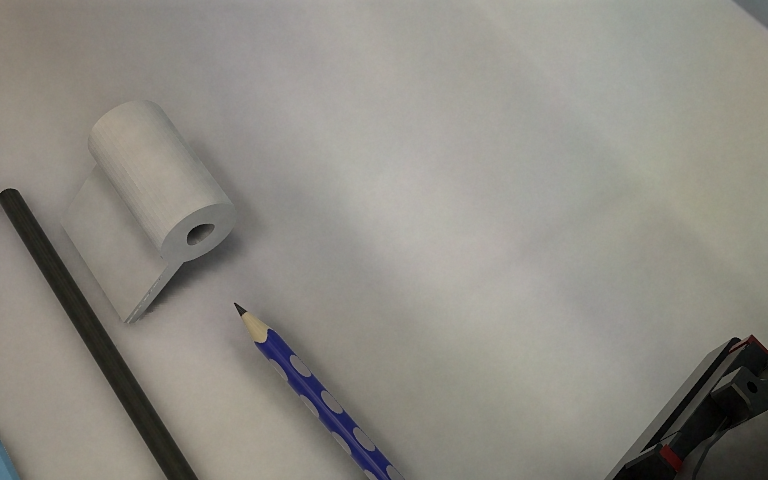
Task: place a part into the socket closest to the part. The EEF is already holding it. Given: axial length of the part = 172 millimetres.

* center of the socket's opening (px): (199, 233)
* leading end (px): (234, 302)
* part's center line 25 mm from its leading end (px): (288, 365)
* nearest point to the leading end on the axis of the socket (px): (237, 287)
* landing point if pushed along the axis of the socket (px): (197, 250)
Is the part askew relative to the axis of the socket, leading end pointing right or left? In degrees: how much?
5° left
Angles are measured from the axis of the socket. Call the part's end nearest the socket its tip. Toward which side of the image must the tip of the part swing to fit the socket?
Right
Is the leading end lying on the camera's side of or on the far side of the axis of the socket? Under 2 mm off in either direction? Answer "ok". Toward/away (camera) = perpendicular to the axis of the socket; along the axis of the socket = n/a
far side
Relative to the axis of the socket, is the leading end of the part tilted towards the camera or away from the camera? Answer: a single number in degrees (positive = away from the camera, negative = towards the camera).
-6
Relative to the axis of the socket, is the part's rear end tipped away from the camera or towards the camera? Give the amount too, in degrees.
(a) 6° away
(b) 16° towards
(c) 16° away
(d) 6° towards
a
